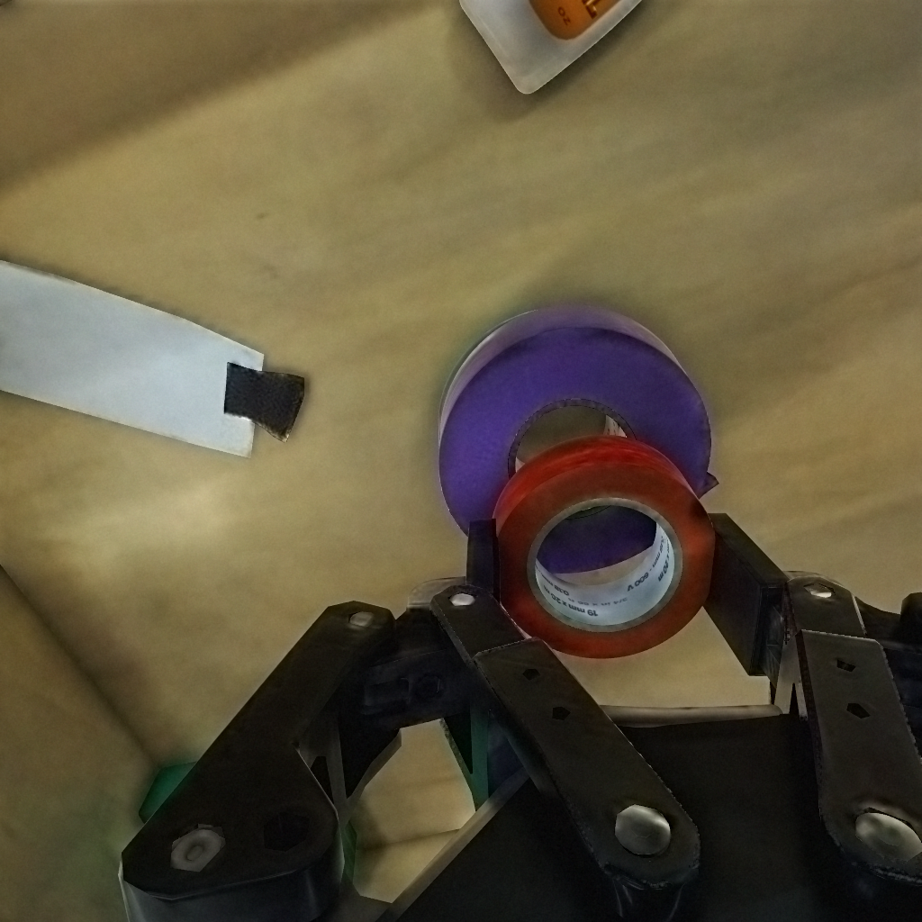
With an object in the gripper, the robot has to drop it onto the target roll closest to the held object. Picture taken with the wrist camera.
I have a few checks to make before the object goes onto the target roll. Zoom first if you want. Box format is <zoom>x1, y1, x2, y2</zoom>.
<zoom>320, 260, 860, 800</zoom>
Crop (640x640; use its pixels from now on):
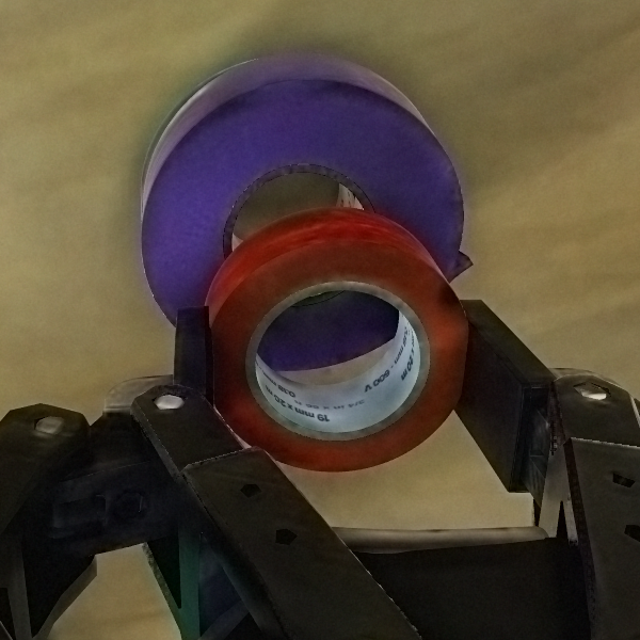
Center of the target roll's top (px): [299, 240]
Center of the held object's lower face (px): [323, 320]
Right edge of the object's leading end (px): [443, 284]
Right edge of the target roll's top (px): [463, 190]
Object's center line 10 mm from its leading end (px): [331, 340]
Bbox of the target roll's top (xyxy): [140, 78, 465, 372]
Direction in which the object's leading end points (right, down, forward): [0.03, -0.33, 0.94]
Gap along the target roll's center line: 9.0 mm
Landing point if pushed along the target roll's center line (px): [316, 299]
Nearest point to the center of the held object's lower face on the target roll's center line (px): [305, 258]
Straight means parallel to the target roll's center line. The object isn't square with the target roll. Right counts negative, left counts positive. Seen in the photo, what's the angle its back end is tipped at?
-2°
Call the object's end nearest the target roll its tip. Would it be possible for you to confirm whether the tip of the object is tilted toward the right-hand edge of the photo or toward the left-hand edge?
It is tilted toward the left-hand edge.
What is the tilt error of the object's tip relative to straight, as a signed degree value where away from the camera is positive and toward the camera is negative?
+6°
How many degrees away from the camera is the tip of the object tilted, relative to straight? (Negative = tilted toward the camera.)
6°
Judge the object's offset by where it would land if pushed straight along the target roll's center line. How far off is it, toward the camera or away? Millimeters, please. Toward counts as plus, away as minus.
-15.9 mm
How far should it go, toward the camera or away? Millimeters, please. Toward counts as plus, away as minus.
+15.9 mm
